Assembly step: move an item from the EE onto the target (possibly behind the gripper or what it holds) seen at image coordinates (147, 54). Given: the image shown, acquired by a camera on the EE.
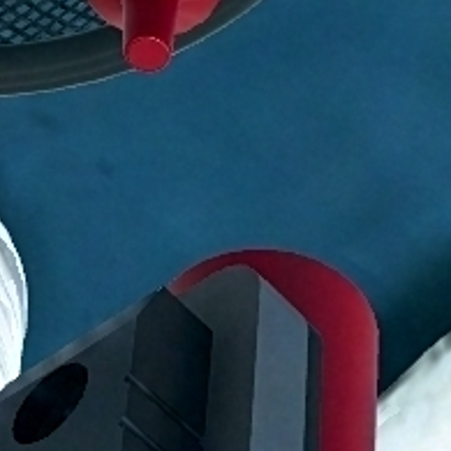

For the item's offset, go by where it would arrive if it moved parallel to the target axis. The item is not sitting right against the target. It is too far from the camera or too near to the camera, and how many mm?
Too far from the camera, by 1.9 mm.

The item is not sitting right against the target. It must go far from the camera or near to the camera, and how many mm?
Near to the camera, by 1.9 mm.

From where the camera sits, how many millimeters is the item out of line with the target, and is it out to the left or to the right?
10.8 mm, to the right

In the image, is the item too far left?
No
